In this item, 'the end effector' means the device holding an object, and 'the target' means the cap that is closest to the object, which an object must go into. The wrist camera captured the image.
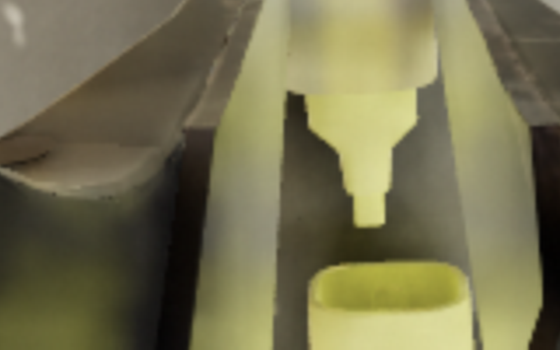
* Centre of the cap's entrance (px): (388, 286)
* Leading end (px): (370, 223)
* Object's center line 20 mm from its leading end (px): (360, 90)
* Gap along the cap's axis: 8 mm
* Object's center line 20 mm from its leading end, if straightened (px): (361, 83)
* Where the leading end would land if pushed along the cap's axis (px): (373, 280)
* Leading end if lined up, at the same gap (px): (384, 228)

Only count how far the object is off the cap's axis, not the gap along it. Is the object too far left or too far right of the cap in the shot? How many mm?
Left, 2 mm

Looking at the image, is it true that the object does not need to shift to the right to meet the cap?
No

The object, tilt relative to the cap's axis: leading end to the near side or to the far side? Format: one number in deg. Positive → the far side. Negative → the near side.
9

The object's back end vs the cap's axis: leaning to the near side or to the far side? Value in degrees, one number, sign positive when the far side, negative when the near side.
-9

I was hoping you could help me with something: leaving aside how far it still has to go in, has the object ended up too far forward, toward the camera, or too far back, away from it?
back

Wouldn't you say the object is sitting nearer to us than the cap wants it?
No
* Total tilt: 9°
